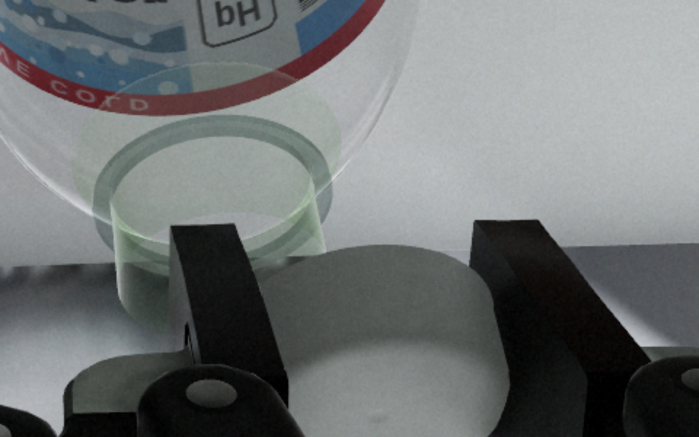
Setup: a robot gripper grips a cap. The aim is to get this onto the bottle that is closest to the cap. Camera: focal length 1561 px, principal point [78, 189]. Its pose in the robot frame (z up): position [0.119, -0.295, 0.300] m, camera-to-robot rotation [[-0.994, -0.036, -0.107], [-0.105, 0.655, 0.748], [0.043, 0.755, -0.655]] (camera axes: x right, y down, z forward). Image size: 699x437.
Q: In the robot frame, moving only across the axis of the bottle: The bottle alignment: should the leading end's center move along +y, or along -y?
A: +y

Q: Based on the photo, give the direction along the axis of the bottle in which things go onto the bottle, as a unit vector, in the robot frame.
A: [0.00, 0.00, -1.00]

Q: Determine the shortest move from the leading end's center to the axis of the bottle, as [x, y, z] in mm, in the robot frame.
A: [12.3, 7.3, 0.0]

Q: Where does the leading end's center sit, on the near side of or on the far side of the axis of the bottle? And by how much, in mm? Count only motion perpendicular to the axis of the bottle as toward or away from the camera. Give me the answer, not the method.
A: 3 mm to the near side

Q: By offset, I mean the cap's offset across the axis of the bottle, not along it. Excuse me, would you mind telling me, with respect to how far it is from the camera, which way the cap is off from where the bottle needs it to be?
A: Too near the camera

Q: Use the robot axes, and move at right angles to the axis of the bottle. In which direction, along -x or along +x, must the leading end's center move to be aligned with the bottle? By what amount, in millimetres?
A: 12 mm +x

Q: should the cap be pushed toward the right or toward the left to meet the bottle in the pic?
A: toward the left

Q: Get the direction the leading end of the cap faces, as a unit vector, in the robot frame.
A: [-0.01, 0.01, -1.00]

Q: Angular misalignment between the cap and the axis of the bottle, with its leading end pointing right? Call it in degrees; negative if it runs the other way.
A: 0

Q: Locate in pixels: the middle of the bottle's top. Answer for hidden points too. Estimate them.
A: [212, 206]

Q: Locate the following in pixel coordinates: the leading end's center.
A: [360, 327]

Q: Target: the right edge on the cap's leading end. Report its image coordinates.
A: [493, 308]

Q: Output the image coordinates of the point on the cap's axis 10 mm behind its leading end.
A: [376, 407]

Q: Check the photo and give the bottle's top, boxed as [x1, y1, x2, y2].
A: [92, 124, 334, 279]

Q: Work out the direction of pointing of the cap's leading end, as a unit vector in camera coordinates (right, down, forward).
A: [-0.03, -0.75, 0.66]

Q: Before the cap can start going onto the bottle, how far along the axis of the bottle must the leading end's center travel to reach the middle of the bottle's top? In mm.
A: 22 mm

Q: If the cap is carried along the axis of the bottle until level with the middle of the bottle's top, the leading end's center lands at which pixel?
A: [329, 169]
